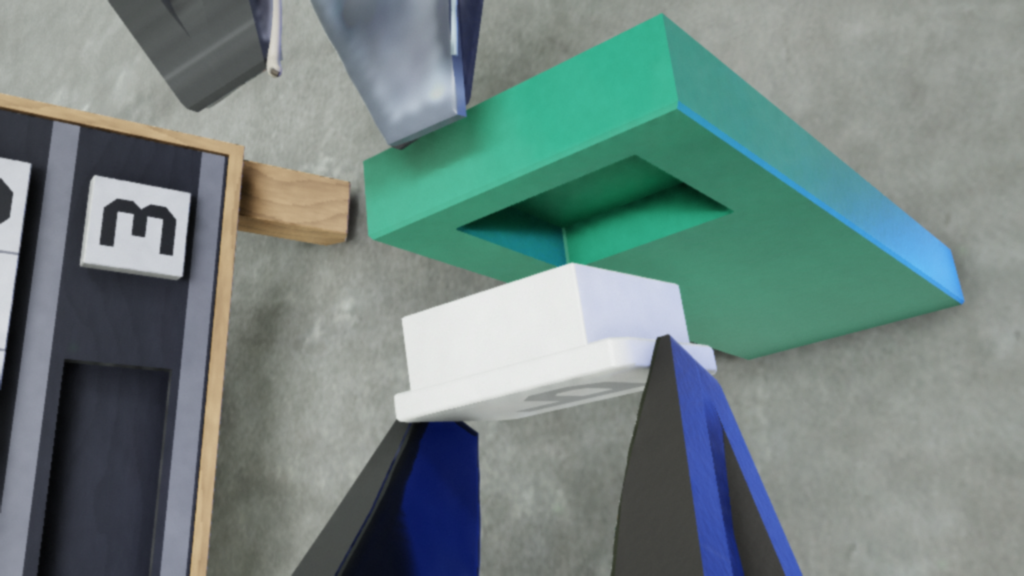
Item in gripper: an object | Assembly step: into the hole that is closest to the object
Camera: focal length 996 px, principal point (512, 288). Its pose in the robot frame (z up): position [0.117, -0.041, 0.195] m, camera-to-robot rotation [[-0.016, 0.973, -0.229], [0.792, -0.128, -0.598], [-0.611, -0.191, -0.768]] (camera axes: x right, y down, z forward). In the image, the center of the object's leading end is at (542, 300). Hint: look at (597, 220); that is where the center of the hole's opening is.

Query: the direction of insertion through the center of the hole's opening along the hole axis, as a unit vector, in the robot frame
[-0.99, -0.16, 0.00]

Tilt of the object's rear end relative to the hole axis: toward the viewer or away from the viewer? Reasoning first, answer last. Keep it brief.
Leading end at (542, 300)
10 mm back along its center line: (556, 388)
If it were straight, that would be at (553, 387)
The difference has a component of 2.1 px away from the viewer
At about 2.07 px/mm, that's 2.1 / 2.07 = 1.0 mm
Its rear end leans asin(1.0 / 10) = 6° that way, so its leading end points toward the viewer
Final answer: away

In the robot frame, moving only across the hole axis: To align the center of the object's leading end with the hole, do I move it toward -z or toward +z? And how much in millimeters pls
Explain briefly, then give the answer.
Move to the right ≈ 7.7 mm, along [-0.13, 0.84, -0.53]
Move away from the viewer ≈ 12.4 mm, along [0.08, -0.52, -0.85]
z: 7.7 × -0.53 + 12.4 × -0.85 = -14.6 mm
Final answer: 14.6 mm -z

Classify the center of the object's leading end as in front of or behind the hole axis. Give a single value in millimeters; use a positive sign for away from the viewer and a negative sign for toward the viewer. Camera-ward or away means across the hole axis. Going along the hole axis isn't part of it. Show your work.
Leading end at (542, 300), hole at (597, 220)
Gap along the axis ≈ 13.5 mm
Pushed straight in, it lands at (528, 189)
Its miss has a component of 40.0 px toward the viewer
Scale that way ≈ 3.23 px/mm
Offset = 40.0 / 3.23 = 12.4 mm
Final answer: -12.4

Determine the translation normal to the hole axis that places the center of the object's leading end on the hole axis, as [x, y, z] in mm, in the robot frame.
[0.0, 0.0, -14.6]

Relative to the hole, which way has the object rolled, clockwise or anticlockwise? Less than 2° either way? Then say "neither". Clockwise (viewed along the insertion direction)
neither

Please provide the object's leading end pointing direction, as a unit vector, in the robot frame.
[-0.99, -0.13, 0.10]

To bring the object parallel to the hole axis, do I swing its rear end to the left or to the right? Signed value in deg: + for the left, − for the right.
2

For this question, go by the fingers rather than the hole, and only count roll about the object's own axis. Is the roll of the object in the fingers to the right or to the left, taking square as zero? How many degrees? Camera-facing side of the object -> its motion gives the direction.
1° left

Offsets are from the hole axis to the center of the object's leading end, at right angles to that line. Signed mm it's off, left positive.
7.7 mm

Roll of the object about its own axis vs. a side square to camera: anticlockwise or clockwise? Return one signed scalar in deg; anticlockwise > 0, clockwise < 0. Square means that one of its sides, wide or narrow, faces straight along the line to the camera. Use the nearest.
34

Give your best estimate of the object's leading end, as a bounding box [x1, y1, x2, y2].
[399, 261, 679, 329]

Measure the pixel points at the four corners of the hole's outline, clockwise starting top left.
(454, 229), (634, 154), (735, 211), (568, 270)

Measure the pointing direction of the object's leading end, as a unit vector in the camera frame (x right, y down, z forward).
[-0.15, -0.96, 0.22]

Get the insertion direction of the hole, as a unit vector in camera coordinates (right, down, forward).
[-0.11, -0.94, 0.32]

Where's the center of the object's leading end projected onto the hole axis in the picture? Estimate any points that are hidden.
(612, 321)
